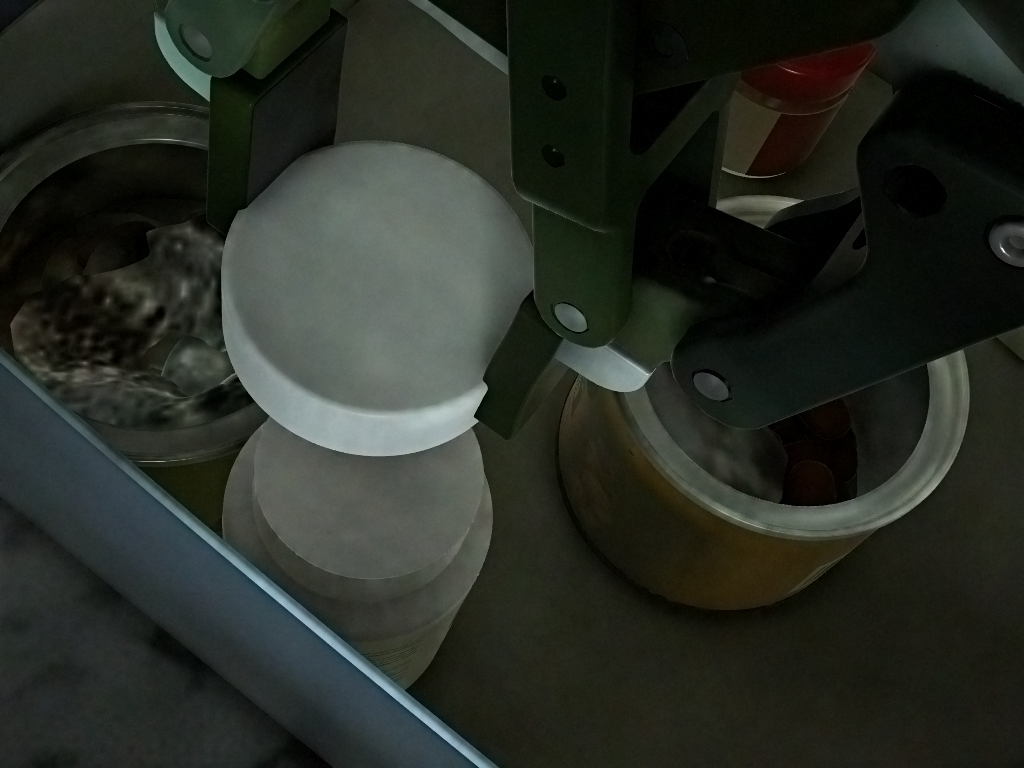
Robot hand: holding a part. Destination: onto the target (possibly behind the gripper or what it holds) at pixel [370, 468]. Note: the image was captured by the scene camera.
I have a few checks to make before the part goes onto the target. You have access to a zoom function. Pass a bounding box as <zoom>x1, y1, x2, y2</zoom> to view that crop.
<zoom>110, 130, 650, 670</zoom>
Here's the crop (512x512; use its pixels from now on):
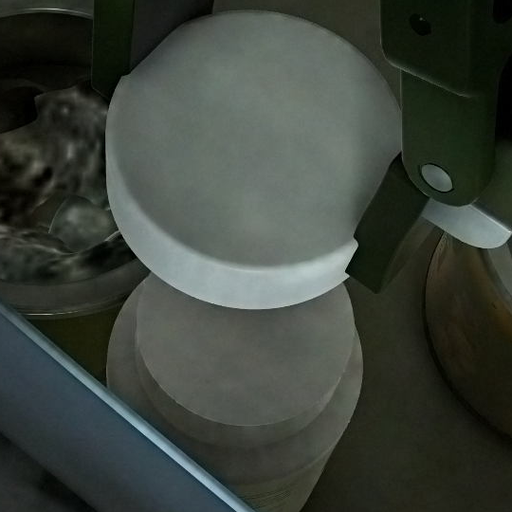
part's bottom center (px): [251, 178]
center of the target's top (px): [247, 321]
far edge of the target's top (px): [268, 224]
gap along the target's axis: 36.1 mm
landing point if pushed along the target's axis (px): [233, 265]
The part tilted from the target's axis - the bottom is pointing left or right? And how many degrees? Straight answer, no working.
0°
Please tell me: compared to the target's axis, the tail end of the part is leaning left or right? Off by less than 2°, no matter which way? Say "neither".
neither
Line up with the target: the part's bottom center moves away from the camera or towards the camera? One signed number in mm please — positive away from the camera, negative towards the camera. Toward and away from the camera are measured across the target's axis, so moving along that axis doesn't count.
-10.6
